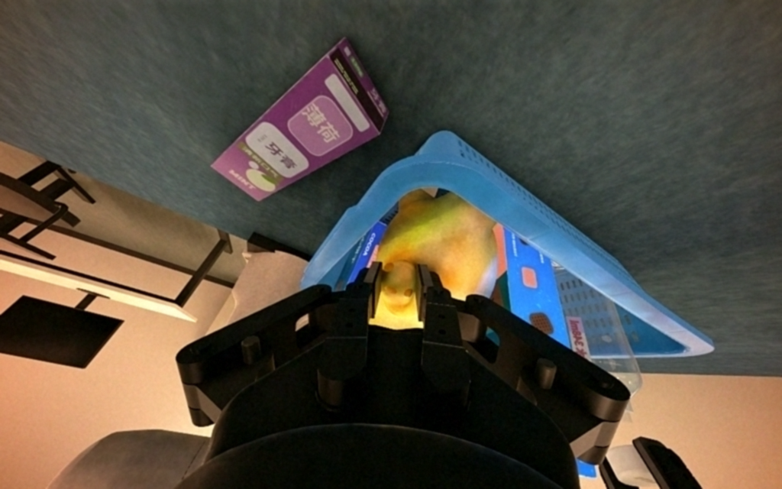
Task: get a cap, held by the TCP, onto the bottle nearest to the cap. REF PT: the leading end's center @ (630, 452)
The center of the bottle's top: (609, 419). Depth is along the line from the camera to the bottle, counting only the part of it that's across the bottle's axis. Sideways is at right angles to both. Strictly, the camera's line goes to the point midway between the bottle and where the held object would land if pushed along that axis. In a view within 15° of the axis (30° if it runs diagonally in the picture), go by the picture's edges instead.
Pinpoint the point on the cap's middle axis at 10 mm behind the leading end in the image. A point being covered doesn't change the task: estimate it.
(640, 468)
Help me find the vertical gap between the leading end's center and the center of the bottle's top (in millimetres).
20.4 mm
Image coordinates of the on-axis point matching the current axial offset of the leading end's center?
(617, 449)
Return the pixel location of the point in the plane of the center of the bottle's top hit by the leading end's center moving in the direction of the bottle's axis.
(621, 421)
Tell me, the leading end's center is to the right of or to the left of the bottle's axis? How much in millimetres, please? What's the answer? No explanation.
Right, 7.5 mm
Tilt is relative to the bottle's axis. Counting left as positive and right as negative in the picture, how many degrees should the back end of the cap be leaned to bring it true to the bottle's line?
17°
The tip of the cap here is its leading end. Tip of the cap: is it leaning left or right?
Left.
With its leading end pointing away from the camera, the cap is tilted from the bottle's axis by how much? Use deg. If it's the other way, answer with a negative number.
17
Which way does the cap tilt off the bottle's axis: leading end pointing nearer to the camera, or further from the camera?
Further
